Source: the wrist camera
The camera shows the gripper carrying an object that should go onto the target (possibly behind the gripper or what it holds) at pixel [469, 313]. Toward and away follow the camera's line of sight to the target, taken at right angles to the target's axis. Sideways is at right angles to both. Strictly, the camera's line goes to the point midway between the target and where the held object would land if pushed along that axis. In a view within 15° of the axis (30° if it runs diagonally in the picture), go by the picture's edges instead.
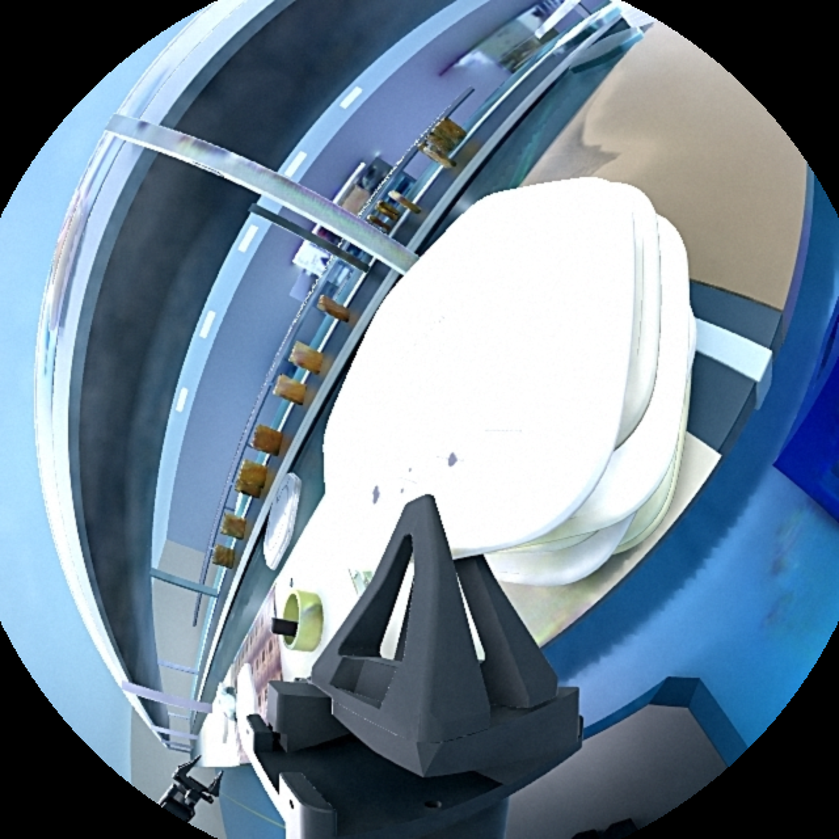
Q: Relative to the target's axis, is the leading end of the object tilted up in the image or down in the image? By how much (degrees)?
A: 0°
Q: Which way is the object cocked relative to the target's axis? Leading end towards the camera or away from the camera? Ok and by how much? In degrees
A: towards, 1°
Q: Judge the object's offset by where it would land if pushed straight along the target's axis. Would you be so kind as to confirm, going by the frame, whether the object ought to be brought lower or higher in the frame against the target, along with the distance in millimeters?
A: Higher, 30.2 mm
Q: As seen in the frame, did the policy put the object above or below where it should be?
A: Below
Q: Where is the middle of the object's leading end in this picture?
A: (432, 347)
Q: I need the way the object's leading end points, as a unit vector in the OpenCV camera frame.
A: [0.79, 0.39, 0.48]
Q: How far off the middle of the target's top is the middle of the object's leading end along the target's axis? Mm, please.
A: 15.8 mm
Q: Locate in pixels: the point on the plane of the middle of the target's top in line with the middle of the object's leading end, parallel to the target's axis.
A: (452, 359)
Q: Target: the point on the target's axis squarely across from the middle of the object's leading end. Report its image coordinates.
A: (450, 300)
